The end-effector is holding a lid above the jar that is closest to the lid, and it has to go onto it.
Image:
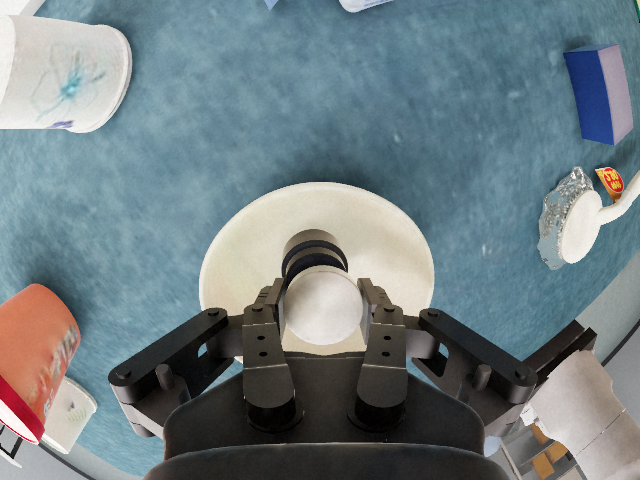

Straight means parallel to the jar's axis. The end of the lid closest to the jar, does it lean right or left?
It leans right.
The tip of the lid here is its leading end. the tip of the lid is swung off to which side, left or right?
right
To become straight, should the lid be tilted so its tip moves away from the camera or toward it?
It should be tilted so its tip moves toward the camera.
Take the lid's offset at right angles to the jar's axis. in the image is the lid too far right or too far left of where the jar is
too far right
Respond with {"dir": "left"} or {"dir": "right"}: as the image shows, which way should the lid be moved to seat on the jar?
{"dir": "left"}
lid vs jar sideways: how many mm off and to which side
1.4 mm, right
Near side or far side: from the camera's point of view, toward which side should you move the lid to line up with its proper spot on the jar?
Near side
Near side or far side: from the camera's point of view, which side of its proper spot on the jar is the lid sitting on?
Far side
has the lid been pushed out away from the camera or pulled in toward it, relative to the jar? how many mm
pushed out away from the camera, 6.2 mm
